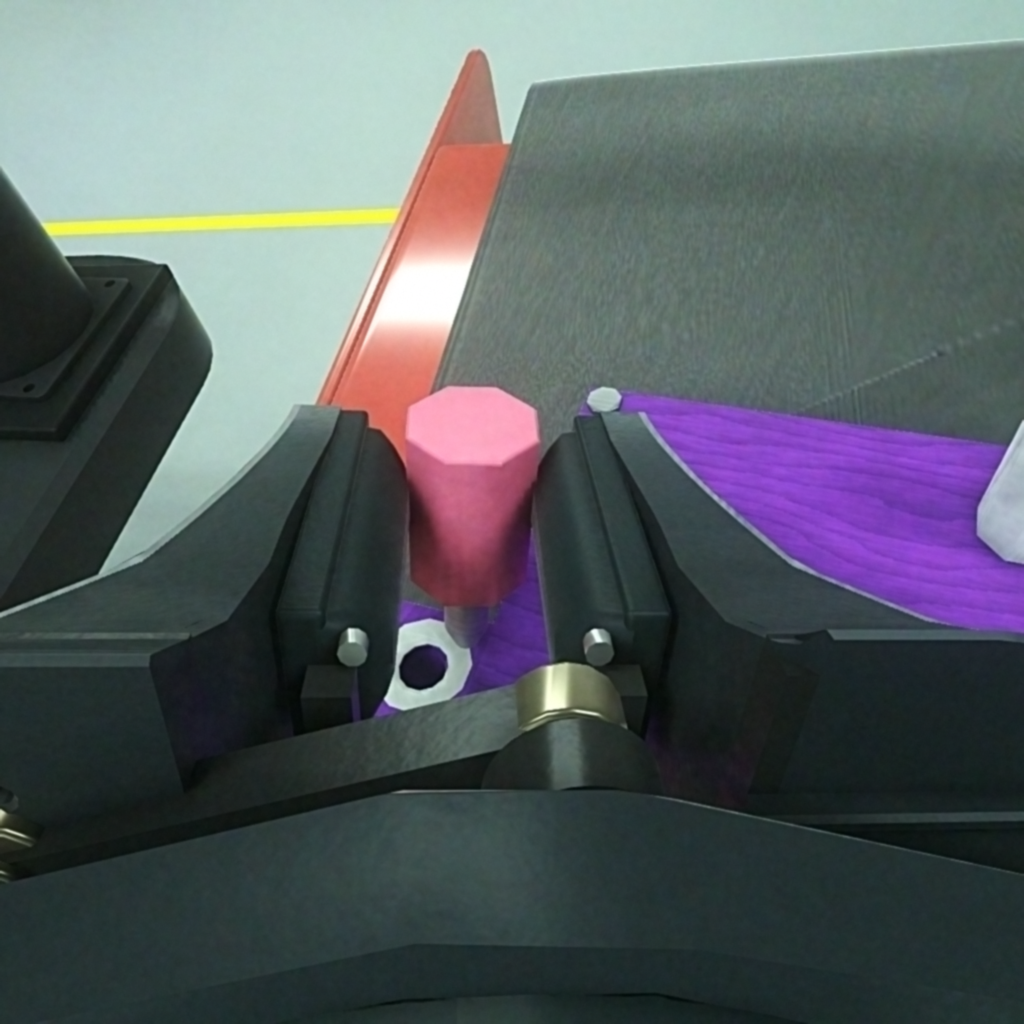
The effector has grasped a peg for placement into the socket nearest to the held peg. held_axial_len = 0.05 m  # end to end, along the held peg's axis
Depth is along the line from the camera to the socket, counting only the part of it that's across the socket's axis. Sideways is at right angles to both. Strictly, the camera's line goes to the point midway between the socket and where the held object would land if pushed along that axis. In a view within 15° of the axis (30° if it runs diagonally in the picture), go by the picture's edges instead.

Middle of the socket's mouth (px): [422, 664]
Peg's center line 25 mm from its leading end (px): [469, 545]
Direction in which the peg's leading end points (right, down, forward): [-0.06, 0.74, 0.67]
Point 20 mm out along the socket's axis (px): [393, 612]
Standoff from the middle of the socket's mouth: 4.5 mm
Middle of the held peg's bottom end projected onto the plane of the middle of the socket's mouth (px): [470, 651]
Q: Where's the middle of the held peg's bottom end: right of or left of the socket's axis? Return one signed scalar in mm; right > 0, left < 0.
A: 9.3
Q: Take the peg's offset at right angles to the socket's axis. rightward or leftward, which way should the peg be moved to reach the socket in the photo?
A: leftward
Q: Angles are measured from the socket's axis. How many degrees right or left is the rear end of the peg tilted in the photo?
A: 16° right.
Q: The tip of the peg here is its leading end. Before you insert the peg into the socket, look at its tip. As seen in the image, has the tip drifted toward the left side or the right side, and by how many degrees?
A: The left side, 16 degrees
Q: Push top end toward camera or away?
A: toward
